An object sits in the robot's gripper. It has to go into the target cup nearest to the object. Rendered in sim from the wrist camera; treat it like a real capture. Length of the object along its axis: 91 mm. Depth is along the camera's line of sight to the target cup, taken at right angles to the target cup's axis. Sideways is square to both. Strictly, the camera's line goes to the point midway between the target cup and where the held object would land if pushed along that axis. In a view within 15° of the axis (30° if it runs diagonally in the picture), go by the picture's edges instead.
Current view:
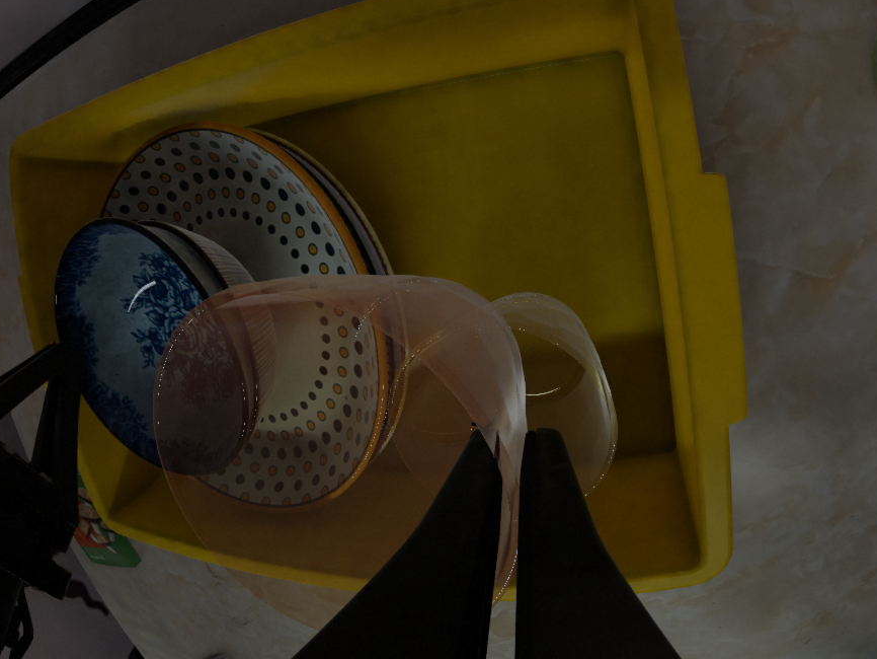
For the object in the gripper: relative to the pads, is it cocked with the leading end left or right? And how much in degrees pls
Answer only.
Right, 6°

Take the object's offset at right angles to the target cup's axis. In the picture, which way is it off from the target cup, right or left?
left

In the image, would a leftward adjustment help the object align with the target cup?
No

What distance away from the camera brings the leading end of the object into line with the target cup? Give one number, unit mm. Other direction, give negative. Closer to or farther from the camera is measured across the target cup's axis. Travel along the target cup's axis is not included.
12.0

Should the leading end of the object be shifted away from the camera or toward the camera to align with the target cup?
Away

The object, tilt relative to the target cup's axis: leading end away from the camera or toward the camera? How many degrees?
Away, 3°

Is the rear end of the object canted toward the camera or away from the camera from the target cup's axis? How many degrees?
Toward, 3°

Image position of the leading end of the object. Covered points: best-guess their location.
(433, 364)

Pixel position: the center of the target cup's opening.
(498, 431)

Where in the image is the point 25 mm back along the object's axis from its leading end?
(410, 388)

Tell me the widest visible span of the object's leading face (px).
179 px

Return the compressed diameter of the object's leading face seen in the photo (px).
158 px

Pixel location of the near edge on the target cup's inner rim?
(553, 343)

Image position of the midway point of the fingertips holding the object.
(509, 456)

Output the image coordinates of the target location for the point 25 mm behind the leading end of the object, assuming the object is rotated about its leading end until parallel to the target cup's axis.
(409, 393)

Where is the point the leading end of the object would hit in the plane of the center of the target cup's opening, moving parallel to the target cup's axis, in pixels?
(435, 362)
